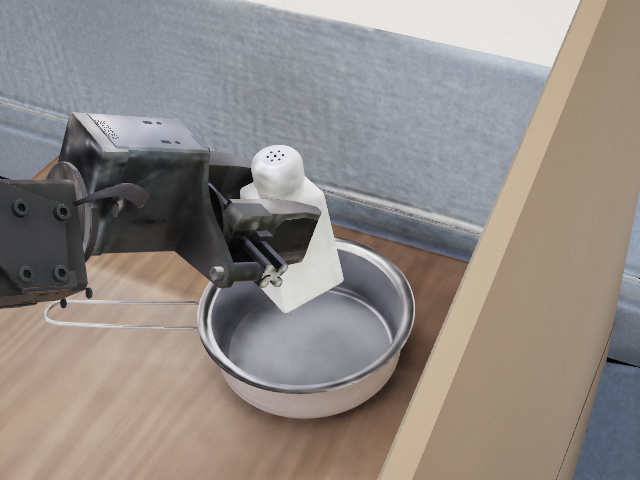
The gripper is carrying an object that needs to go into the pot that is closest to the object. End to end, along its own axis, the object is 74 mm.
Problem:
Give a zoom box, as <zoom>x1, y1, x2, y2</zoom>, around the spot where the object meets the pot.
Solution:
<zoom>120, 70, 480, 430</zoom>
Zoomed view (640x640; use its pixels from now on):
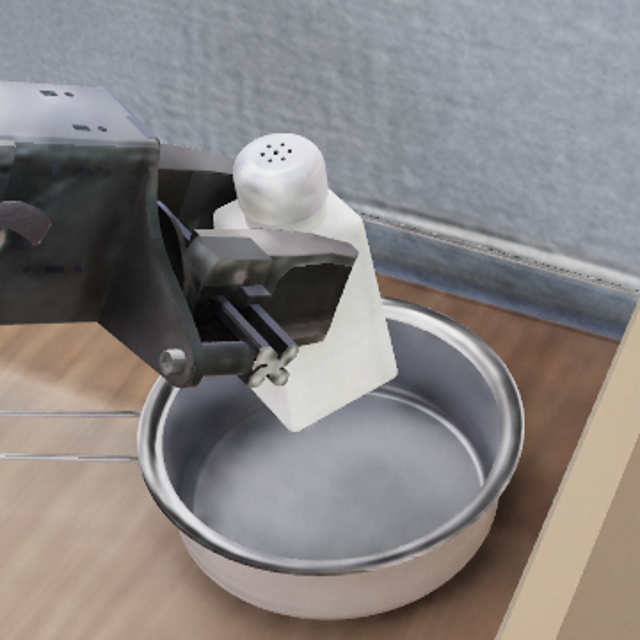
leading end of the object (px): [313, 371]
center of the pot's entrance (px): [330, 421]
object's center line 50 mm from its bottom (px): [289, 229]
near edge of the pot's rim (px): [344, 561]
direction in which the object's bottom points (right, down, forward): [0.10, 0.73, 0.68]
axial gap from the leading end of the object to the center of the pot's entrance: 0.37 cm
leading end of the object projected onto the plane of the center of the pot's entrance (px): [314, 380]
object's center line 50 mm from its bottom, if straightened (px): [298, 226]
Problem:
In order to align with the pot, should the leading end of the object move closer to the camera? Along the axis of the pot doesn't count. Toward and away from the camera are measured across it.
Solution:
yes
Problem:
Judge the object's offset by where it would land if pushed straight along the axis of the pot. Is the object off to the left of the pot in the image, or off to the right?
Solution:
It's off to the left.
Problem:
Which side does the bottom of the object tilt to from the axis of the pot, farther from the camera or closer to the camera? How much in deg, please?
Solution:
farther, 1 degree
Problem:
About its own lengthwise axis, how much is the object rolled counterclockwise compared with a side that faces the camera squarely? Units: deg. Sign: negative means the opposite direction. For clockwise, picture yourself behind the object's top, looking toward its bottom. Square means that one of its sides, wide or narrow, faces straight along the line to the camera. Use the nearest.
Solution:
26
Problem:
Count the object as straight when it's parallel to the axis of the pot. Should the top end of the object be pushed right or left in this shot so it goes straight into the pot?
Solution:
Right.
